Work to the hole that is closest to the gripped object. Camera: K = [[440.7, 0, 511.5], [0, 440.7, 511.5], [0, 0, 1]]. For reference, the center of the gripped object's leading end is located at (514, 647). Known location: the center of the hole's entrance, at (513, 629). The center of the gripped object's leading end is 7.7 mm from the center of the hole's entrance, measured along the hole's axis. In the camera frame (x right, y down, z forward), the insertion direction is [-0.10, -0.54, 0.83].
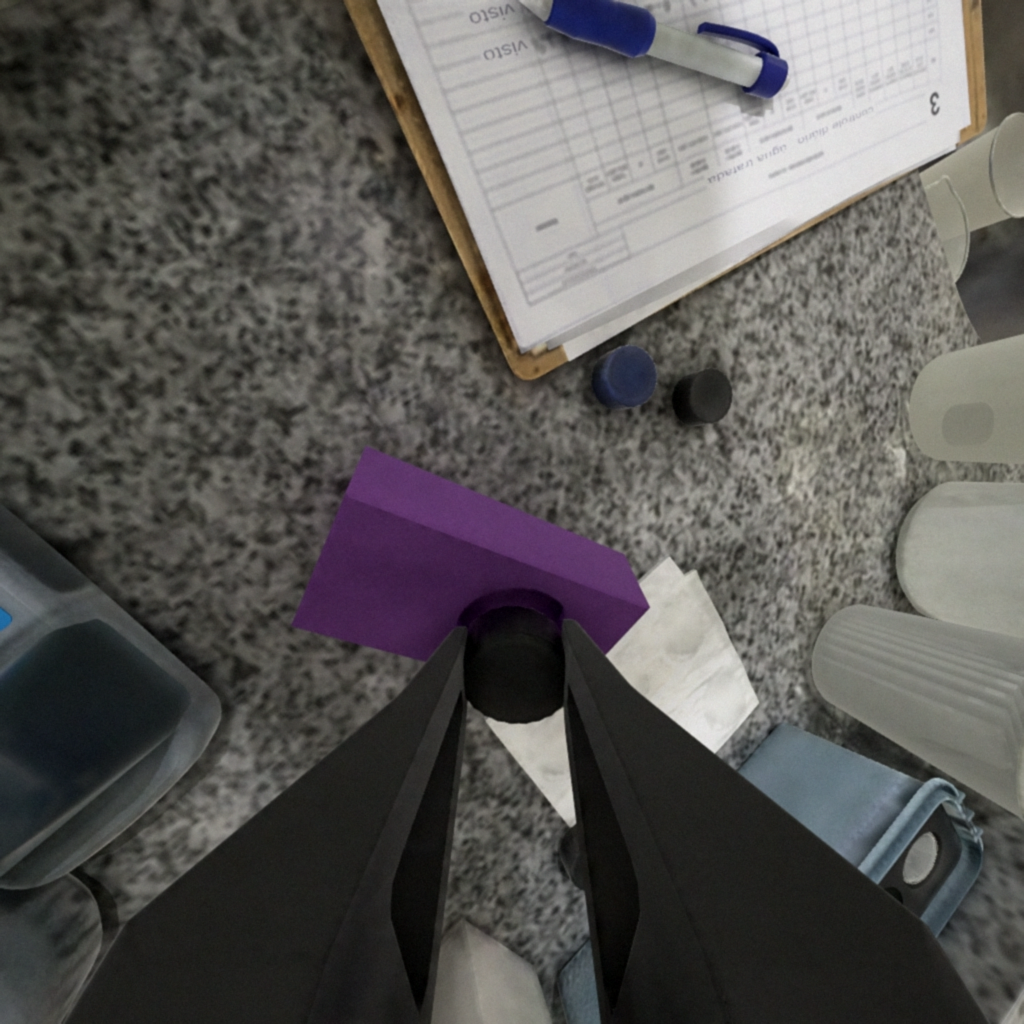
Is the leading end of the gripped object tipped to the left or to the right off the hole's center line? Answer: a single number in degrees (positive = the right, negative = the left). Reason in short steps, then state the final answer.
Leading end at (514, 647)
10 mm back along its center line: (514, 674)
If it were straight, that would be at (518, 681)
The difference has a component of 3.0 px to the left
At about 4.19 px/mm, that's 3.0 / 4.19 = 0.7 mm
Its back end leans asin(0.7 / 10) = 4° that way, so its leading end points to the right
So: +4
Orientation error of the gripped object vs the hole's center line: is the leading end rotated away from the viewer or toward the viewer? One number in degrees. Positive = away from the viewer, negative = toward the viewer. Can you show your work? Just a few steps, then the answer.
If it were straight, the gripped object would be seen about 51° from end-on
It's seen about 37° from end-on
Its back end leans 51 - 37 = 14° toward the viewer, so its leading end points away from the viewer
So: +14
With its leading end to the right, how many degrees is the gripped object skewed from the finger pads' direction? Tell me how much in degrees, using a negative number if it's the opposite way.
-1
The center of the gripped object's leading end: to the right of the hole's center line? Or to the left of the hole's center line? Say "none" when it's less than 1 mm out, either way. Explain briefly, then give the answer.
Leading end at (514, 647), hole at (513, 629)
Gap along the axis ≈ 7.7 mm
Pushed straight in, it lands at (511, 625)
Its miss has a component of 1.1 px to the left
Scale that way ≈ 3.64 px/mm
Offset = 1.1 / 3.64 = 0.3 mm
So: none
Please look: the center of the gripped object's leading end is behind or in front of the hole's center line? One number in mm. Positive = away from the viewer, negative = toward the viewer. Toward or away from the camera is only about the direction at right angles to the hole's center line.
-1.6
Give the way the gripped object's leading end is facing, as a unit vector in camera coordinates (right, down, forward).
[0.00, -0.34, 0.94]
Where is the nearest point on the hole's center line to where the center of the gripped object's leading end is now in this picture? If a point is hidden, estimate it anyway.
(515, 651)
